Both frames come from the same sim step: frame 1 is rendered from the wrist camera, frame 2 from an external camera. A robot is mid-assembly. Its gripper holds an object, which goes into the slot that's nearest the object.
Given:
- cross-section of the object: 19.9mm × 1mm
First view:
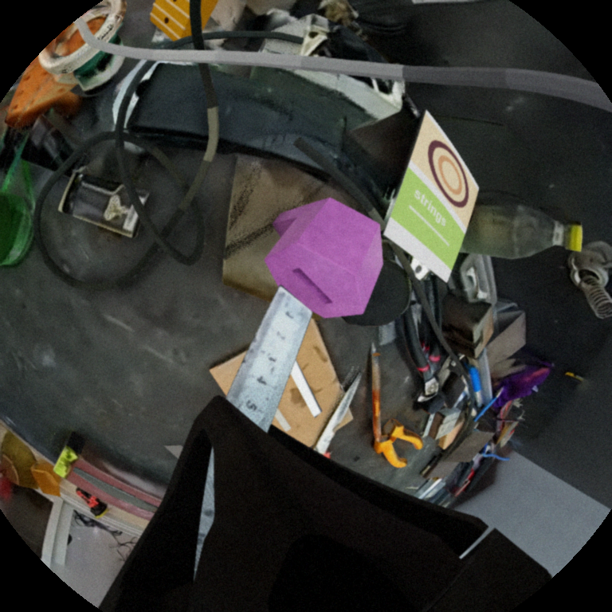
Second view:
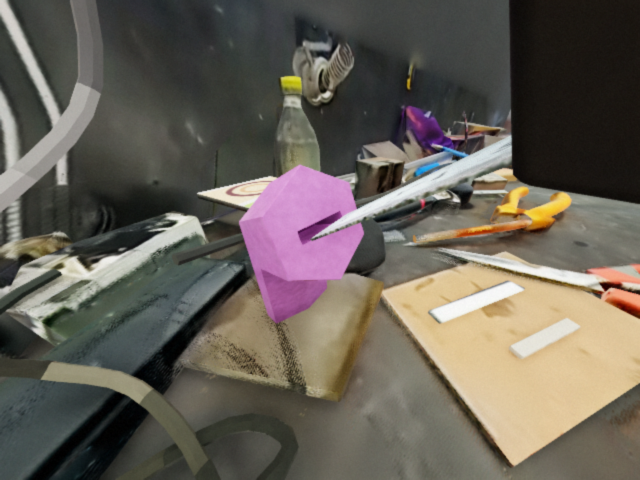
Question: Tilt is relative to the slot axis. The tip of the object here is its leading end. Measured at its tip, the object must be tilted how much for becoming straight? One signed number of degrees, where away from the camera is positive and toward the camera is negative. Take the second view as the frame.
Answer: -3.8°
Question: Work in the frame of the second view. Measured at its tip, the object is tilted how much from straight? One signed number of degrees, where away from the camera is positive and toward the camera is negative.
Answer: +3.8°
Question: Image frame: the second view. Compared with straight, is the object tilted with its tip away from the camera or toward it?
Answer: It's tilted with its tip away from the camera.
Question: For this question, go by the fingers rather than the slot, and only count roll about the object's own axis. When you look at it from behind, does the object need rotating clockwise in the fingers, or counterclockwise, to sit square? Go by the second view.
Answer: clockwise
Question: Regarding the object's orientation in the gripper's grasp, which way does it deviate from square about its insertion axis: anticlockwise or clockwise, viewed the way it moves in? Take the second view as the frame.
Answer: Anticlockwise
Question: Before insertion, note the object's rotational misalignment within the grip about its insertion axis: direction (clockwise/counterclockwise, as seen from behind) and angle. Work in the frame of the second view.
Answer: Counterclockwise, 6.5°
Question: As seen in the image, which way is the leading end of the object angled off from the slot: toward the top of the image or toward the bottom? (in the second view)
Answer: bottom
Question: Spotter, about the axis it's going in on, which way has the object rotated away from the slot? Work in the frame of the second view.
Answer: Counterclockwise
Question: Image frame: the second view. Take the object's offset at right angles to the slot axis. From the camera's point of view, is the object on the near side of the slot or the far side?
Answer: The near side.
